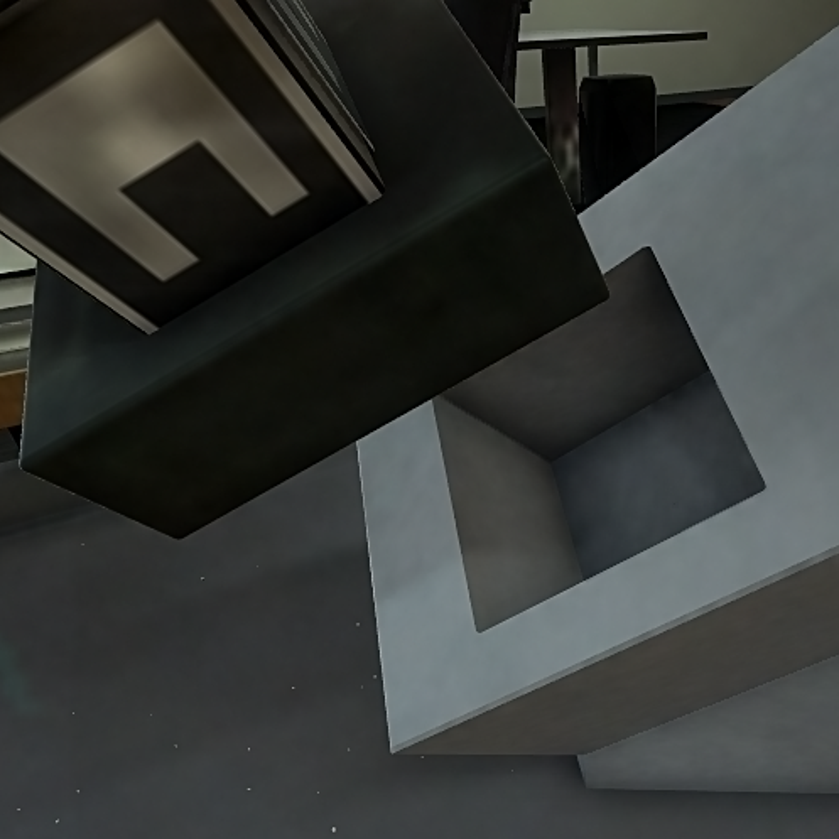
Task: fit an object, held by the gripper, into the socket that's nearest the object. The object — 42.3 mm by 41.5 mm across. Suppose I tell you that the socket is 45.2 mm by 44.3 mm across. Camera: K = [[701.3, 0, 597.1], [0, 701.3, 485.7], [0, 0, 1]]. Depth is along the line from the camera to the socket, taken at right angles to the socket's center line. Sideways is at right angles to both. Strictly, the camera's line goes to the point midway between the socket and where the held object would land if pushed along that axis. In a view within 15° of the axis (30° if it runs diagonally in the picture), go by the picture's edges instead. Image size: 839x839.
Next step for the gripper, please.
Swing the object's back end 12 degrees down in the image and 6 degrees away from the camera, pivoting on its leading end. Turn it 8 degrees clockwise, as seen from its back end. Then slide it straight in.
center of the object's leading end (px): (345, 275)
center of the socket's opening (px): (567, 431)
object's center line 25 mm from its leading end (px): (118, 22)
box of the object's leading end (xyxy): [159, 67, 612, 547]
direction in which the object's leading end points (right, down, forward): [0.31, 0.43, 0.85]
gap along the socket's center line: 40 mm
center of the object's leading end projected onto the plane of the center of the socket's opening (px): (568, 428)
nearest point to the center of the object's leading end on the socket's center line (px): (344, 278)
